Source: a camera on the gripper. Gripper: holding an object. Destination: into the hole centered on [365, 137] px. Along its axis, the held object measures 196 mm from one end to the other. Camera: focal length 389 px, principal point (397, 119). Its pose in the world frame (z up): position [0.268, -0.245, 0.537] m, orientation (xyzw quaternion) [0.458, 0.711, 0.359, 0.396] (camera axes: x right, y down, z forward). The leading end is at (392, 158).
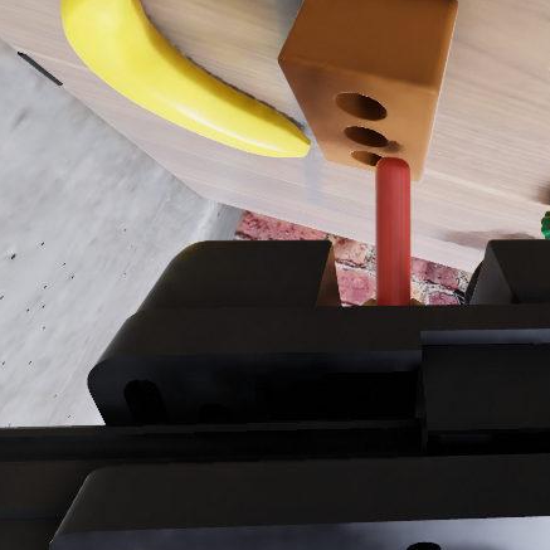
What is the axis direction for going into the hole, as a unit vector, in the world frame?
[0.00, 0.00, -1.00]
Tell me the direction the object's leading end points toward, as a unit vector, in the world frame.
[-0.05, -0.19, -0.98]
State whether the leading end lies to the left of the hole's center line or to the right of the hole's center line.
Right
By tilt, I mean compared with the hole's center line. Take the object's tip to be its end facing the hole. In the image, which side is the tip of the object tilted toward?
Left
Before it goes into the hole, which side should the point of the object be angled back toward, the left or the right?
It should be angled back toward the right.
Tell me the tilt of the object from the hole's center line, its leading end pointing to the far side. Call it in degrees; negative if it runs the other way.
-4
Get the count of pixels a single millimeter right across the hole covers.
2.3
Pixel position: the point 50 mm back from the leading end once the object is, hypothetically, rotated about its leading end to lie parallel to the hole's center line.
(360, 280)
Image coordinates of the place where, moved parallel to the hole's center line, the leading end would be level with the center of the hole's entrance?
(395, 147)
